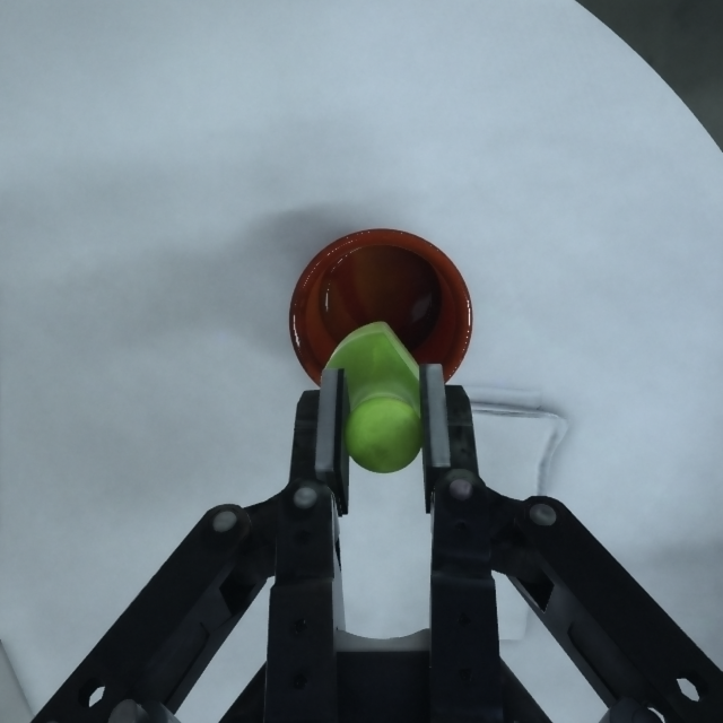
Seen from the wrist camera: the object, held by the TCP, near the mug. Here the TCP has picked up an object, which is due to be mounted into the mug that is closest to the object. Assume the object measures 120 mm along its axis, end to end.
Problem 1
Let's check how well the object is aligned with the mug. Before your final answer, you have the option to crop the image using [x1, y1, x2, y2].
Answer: [190, 100, 580, 490]
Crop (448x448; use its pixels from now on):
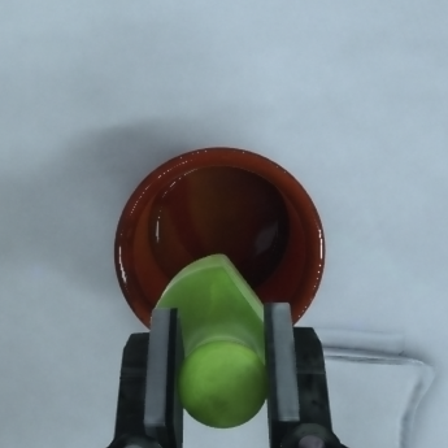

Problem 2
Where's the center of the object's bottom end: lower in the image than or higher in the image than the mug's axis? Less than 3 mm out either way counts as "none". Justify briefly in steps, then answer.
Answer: Leading end at [221, 294], mug at [218, 256]
Gap along the axis ≈ 16.7 mm
Pushed straight in, it lands at [221, 284]
Its miss has a component of 28.1 px down in the image
Scale that way ≈ 2.27 px/mm
Offset = 28.1 / 2.27 = 12.4 mm
=> Lower

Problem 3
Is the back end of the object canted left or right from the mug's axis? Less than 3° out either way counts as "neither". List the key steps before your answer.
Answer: Leading end at [221, 294]
50 mm back along its center line: [221, 320]
If it were straight, that would be at [223, 330]
The difference has a component of 1.7 px left
At about 2.99 px/mm, that's 1.7 / 2.99 = 0.6 mm
Its back end leans asin(0.6 / 50) = 1° that way, so its leading end points right
=> neither

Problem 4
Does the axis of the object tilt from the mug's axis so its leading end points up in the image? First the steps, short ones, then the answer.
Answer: Leading end at [221, 294]
50 mm back along its center line: [221, 320]
If it were straight, that would be at [223, 330]
The difference has a component of 10.7 px up in the image
At about 2.86 px/mm, that's 10.7 / 2.86 = 3.7 mm
Its back end leans asin(3.7 / 50) = 4° that way, so its leading end points down in the image
=> No

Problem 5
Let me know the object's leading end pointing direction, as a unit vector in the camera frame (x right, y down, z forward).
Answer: [0.04, -0.18, 0.98]

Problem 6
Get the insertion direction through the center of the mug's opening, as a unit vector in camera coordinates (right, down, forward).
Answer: [0.03, -0.25, 0.97]

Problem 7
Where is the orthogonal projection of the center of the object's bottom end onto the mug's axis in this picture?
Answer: [219, 264]

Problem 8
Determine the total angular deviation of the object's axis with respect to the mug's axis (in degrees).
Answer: 4°
